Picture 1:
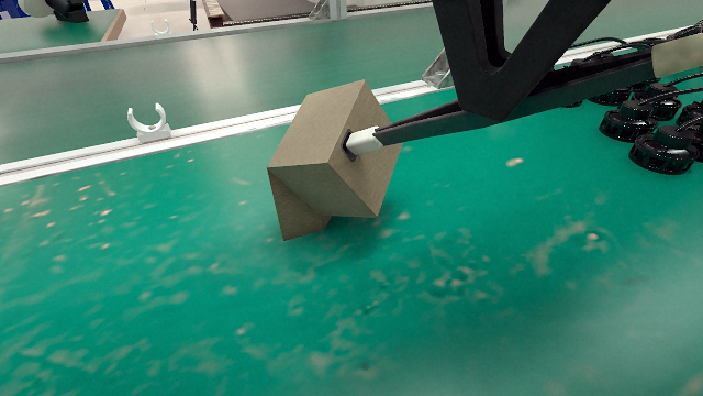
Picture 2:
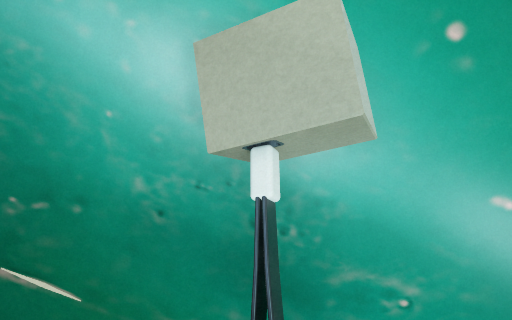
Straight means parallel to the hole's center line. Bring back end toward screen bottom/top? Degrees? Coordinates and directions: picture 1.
Toward screen bottom, 6°
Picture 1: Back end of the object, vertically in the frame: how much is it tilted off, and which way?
6°, up
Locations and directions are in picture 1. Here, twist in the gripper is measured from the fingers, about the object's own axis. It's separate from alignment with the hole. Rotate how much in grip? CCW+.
-25°
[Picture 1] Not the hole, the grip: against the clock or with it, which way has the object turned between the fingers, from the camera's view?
against
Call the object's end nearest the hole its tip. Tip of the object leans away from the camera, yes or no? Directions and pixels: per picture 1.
Yes
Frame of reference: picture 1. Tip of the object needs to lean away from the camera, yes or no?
No
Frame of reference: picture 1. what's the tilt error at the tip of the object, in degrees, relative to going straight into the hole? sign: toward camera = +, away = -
-11°
